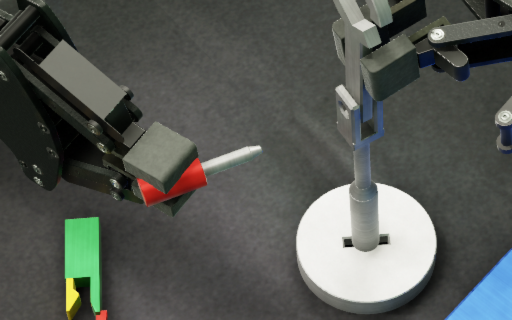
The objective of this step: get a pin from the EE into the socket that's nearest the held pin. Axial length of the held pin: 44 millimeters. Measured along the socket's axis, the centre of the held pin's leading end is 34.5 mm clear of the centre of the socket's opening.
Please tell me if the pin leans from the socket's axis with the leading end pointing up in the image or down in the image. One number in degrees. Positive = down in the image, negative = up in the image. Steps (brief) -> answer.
Leading end at [261, 148]
30 mm back along its center line: [179, 178]
If it were straight, that would be at [184, 188]
The difference has a component of 10.7 px up in the image
At about 2.94 px/mm, that's 10.7 / 2.94 = 3.6 mm
Its tail end leans asin(3.6 / 30) = 7° that way, so its leading end points down in the image
Answer: 7

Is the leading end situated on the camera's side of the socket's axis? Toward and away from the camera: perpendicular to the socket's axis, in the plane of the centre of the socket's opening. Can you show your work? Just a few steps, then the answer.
Leading end at [261, 148], socket at [343, 109]
Gap along the axis ≈ 34.5 mm
Pushed straight in, it lands at [347, 104]
Its miss has a component of 5.8 px towards the camera
Scale that way ≈ 0.78 px/mm
Offset = 5.8 / 0.78 = 7.4 mm
Answer: Yes

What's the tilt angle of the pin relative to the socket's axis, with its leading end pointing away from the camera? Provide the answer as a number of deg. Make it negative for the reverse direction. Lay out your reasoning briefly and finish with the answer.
Leading end at [261, 148]
30 mm back along its center line: [179, 178]
If it were straight, that would be at [184, 188]
The difference has a component of 1.4 px away from the camera
At about 0.5 px/mm, that's 1.4 / 0.5 = 2.8 mm
Its tail end leans asin(2.8 / 30) = 5° that way, so its leading end points towards the camera
Answer: -5
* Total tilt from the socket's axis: 9 deg
